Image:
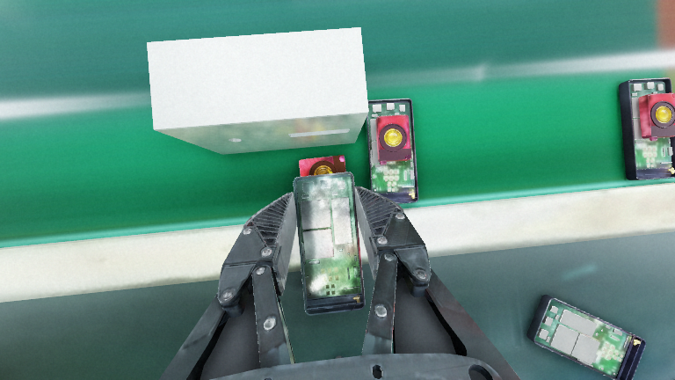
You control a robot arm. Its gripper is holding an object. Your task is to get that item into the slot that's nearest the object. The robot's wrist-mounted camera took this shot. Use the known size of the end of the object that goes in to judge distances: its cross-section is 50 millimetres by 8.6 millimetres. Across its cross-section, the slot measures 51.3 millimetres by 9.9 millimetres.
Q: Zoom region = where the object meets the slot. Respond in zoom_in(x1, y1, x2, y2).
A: zoom_in(190, 40, 480, 330)
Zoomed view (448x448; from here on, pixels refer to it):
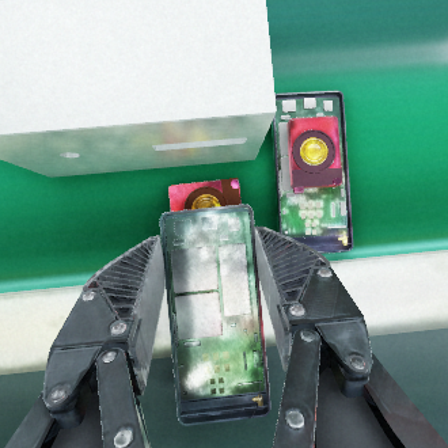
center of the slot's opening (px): x=200, y=144
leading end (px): x=206, y=208
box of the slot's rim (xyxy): [151, 137, 246, 150]
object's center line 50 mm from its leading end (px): x=215, y=300
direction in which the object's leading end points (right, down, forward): [-0.10, -0.99, 0.00]
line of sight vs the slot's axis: 73°
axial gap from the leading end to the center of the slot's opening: 36.0 mm
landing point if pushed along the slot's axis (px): x=200, y=142

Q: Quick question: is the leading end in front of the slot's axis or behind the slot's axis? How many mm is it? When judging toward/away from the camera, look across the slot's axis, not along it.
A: Unclear from this view: probably between 12.0 mm in front and 1.0 mm in front. I'd look again from closer, or from another side.

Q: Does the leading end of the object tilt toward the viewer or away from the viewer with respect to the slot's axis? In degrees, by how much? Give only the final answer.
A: toward, 1°
